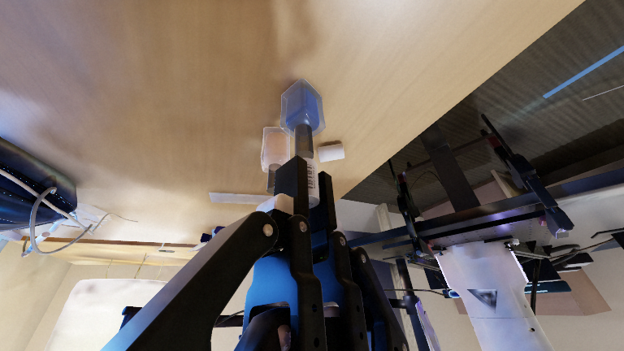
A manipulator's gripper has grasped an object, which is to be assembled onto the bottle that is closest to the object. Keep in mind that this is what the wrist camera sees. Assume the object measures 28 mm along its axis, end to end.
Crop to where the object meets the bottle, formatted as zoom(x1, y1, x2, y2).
zoom(260, 110, 360, 210)
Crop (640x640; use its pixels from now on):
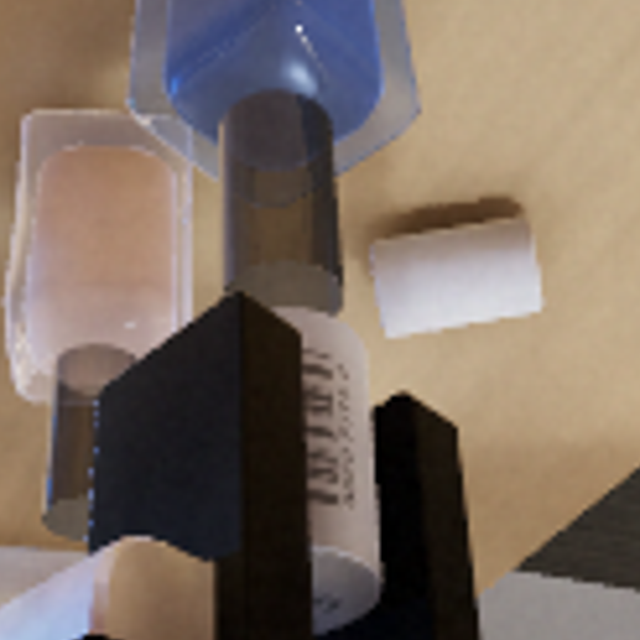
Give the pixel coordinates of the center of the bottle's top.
(283, 300)
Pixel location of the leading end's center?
(283, 361)
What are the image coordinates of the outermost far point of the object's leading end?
(285, 411)
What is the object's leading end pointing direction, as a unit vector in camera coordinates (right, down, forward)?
[-0.05, -0.80, 0.59]
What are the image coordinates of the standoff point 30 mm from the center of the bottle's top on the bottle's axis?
(293, 553)
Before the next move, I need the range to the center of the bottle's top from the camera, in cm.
13.7 cm
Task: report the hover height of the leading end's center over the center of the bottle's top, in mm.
7.8 mm
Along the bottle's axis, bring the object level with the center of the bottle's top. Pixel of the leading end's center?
(281, 301)
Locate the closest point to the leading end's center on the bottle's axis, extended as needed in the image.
(285, 360)
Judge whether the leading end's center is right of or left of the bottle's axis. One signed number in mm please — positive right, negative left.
-0.2
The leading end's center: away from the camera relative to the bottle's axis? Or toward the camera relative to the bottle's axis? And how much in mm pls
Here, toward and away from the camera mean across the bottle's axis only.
away, 0.2 mm
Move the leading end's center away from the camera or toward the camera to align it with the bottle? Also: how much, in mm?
toward, 0.2 mm
